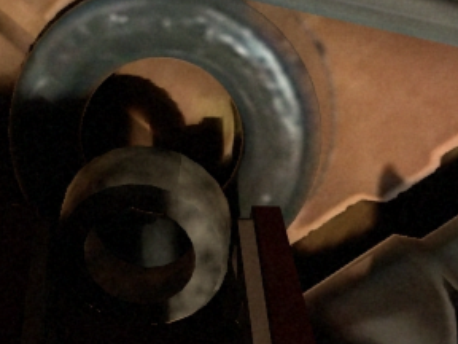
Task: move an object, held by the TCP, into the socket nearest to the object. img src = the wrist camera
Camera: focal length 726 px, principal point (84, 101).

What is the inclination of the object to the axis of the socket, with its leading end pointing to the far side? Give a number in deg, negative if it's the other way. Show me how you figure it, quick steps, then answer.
If it were straight, the object would be seen about 21° from end-on
It's seen about 31° from end-on
Its rear end leans 31 - 21 = 10° to the far side, so its leading end points to the near side
Answer: -10
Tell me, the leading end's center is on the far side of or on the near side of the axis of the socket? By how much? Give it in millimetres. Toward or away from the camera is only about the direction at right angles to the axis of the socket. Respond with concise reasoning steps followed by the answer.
Leading end at (145, 222), socket at (158, 144)
Gap along the axis ≈ 20.4 mm
Pushed straight in, it lands at (154, 179)
Its miss has a component of 34.7 px to the far side
Scale that way ≈ 5.97 px/mm
Offset = 34.7 / 5.97 = 5.8 mm
Answer: 5.8 mm to the far side
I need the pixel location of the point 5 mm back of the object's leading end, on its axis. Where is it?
(141, 242)
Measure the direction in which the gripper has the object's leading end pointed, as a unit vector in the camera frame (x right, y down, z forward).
[0.17, -0.36, 0.92]
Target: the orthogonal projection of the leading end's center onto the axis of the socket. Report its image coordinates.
(149, 181)
